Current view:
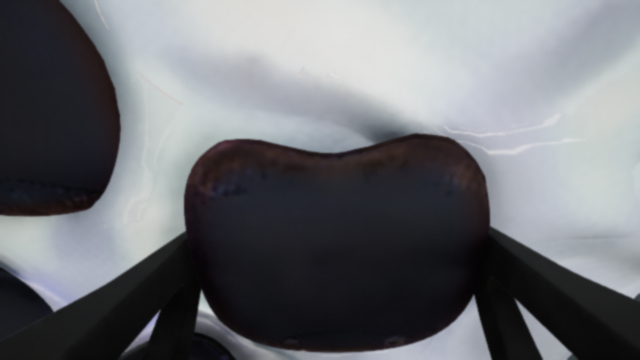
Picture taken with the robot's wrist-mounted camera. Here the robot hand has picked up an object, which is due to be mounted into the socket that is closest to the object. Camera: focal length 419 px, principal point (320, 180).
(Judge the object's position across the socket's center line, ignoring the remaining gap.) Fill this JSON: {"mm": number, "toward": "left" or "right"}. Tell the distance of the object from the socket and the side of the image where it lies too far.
{"mm": 5.1, "toward": "right"}

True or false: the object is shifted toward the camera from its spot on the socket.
True

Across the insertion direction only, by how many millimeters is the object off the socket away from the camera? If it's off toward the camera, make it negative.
-8.2 mm
